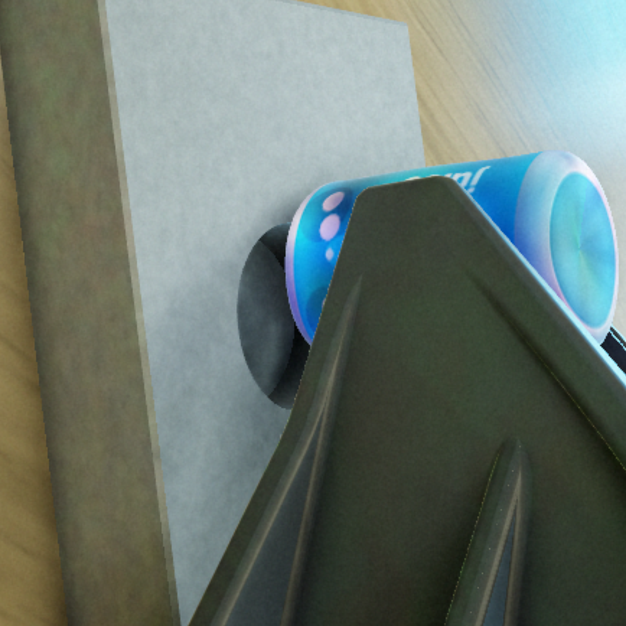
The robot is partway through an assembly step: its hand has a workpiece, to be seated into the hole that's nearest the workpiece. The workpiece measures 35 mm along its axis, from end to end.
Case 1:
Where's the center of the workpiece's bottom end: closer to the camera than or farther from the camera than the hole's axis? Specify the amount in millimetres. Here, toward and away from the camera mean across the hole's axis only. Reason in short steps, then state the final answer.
Leading end at (328, 272), hole at (300, 315)
Gap along the axis ≈ 3.3 mm
Pushed straight in, it lands at (308, 275)
Its miss has a component of 11.4 px farther from the camera
Scale that way ≈ 5.01 px/mm
Offset = 11.4 / 5.01 = 2.3 mm
So: farther, 2.3 mm
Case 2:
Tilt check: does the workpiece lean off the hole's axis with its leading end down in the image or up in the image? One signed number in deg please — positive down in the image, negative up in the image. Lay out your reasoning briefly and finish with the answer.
Leading end at (328, 272)
30 mm back along its center line: (545, 255)
If it were straight, that would be at (545, 249)
The difference has a component of 5.8 px down in the image
At about 9.24 px/mm, that's 5.8 / 9.24 = 0.6 mm
Its back end leans asin(0.6 / 30) = 1° that way, so its leading end points up in the image
So: -1
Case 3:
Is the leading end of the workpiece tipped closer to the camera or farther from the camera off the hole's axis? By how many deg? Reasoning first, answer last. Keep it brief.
Leading end at (328, 272)
30 mm back along its center line: (545, 255)
If it were straight, that would be at (545, 249)
The difference has a component of 0.6 px closer to the camera
At about 4.01 px/mm, that's 0.6 / 4.01 = 0.1 mm
Its back end leans asin(0.1 / 30) = 0° that way
So: 0°
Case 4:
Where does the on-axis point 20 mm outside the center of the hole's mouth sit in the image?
(435, 305)
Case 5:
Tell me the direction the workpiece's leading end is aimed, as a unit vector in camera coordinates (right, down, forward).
[-0.80, 0.10, 0.59]
